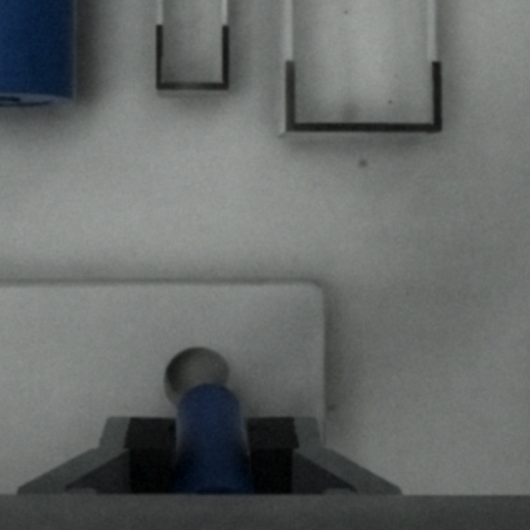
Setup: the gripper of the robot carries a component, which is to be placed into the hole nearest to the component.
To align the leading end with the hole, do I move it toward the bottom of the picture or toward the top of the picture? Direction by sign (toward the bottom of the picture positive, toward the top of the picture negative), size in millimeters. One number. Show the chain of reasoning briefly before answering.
Leading end at (209, 414), hole at (197, 381)
Gap along the axis ≈ 1.9 mm
Pushed straight in, it lands at (209, 411)
Its miss has a component of 30.7 px toward the bottom of the picture
Scale that way ≈ 4.04 px/mm
Offset = 30.7 / 4.04 = 7.6 mm
So: -7.6

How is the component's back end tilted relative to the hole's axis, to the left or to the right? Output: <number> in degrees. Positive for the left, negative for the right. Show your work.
Leading end at (209, 414)
30 mm back along its center line: (212, 475)
If it were straight, that would be at (212, 453)
The difference has a component of 0.1 px to the right
At about 4.77 px/mm, that's 0.1 / 4.77 = 0.0 mm
Its back end leans asin(0.0 / 30) = 0° that way
So: 0

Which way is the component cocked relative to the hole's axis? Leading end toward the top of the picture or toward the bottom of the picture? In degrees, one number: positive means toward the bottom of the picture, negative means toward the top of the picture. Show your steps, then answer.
Leading end at (209, 414)
30 mm back along its center line: (212, 475)
If it were straight, that would be at (212, 453)
The difference has a component of 22.1 px toward the bottom of the picture
At about 4.82 px/mm, that's 22.1 / 4.82 = 4.6 mm
Its back end leans asin(4.6 / 30) = 9° that way, so its leading end points toward the top of the picture
So: -9

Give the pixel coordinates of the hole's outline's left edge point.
(163, 381)

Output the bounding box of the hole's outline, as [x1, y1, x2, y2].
[164, 347, 231, 415]

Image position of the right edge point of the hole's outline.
(231, 381)

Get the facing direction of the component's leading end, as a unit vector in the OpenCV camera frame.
[-0.04, -0.12, 0.99]
